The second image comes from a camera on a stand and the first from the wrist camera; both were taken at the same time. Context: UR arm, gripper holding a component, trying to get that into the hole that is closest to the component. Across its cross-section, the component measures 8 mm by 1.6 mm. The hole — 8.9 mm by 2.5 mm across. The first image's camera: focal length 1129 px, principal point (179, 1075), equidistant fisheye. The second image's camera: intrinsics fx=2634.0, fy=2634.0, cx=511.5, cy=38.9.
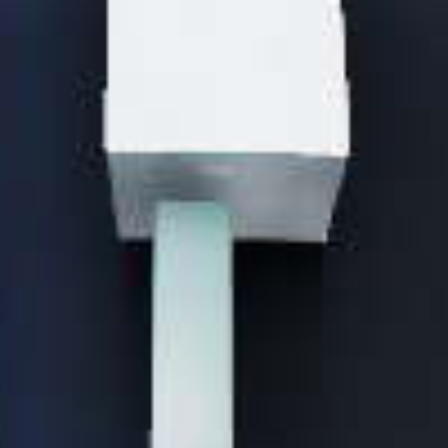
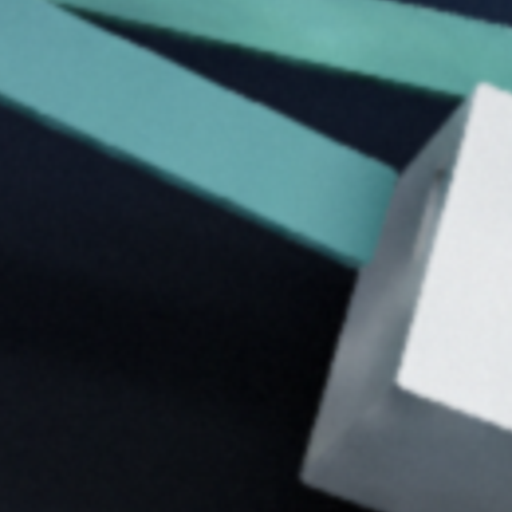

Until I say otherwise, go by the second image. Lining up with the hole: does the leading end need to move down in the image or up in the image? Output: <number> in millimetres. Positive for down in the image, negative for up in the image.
-2.0

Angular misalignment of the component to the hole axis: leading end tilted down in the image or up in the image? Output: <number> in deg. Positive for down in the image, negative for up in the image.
4

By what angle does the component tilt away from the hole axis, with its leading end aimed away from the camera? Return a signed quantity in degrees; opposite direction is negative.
6

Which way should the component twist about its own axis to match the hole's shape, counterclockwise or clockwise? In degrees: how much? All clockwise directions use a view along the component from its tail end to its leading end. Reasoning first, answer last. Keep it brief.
Across its leading end, its midline runs from (366, 270) to (395, 175)
Matched to the hole, that would run from (367, 269) to (394, 175)
So it's rolled about 2° clockwise
So: counterclockwise, 2 deg

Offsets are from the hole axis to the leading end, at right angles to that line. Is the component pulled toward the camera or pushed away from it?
pushed

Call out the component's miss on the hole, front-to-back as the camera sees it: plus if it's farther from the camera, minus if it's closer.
+4.4 mm
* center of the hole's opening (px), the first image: (194, 169)
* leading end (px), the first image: (192, 205)
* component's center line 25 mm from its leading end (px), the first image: (192, 395)
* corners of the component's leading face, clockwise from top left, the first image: (155, 201), (230, 202), (229, 210), (155, 209)
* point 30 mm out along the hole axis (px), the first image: (196, 418)
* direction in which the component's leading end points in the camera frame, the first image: [0.01, -0.99, -0.14]
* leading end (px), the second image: (381, 222)
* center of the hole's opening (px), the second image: (429, 211)
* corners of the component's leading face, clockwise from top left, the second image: (390, 178), (400, 171), (371, 267), (361, 273)
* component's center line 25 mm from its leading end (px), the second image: (72, 75)
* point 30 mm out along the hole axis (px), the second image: (35, 54)
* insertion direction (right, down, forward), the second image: [0.90, 0.38, 0.21]
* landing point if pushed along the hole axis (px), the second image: (407, 232)
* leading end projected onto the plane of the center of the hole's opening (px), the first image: (192, 190)
